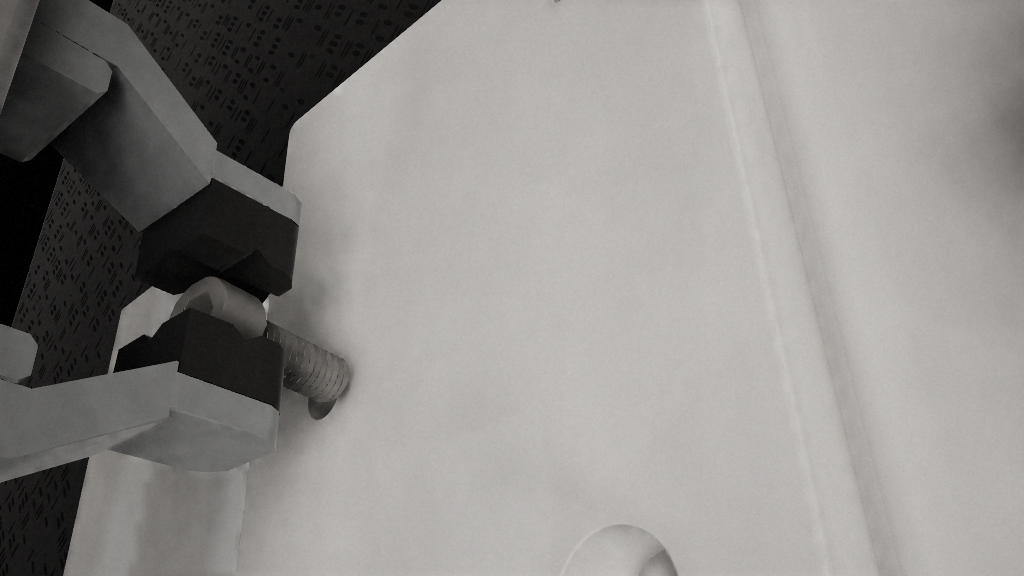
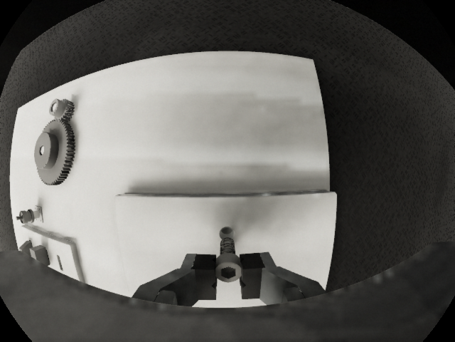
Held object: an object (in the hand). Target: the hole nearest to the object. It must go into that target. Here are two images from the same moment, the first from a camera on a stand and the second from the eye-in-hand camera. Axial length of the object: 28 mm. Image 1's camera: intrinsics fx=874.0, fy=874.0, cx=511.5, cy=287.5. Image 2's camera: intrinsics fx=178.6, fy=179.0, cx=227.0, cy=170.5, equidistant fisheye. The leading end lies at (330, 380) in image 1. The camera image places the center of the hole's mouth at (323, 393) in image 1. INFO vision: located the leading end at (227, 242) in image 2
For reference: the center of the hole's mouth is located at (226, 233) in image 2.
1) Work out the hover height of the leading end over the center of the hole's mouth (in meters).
0.002 m

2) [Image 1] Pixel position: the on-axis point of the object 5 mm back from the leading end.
(309, 370)

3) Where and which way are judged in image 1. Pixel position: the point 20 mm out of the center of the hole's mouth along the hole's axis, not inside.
(219, 359)

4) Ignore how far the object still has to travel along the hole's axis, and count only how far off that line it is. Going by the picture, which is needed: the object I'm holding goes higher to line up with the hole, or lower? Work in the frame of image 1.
lower

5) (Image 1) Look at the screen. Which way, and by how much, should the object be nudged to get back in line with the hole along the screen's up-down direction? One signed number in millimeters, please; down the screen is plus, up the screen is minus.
+3 mm

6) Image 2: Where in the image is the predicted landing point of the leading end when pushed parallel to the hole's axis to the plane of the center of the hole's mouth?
(227, 241)

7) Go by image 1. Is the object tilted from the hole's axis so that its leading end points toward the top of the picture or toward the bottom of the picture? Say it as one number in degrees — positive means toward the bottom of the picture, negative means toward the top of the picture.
5

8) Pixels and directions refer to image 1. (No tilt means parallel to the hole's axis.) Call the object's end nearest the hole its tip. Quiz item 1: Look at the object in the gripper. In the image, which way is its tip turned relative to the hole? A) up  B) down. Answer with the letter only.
B

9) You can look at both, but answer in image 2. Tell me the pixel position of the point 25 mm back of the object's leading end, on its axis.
(228, 268)

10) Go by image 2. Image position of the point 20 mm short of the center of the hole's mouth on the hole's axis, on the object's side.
(227, 246)

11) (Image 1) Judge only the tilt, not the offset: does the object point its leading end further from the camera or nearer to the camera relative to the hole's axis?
Further

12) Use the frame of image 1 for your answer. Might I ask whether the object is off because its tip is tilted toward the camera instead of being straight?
No

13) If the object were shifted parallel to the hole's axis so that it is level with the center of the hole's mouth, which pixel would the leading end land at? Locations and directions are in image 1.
(341, 384)

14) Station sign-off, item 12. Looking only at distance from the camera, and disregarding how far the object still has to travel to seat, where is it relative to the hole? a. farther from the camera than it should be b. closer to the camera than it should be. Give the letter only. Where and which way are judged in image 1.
b
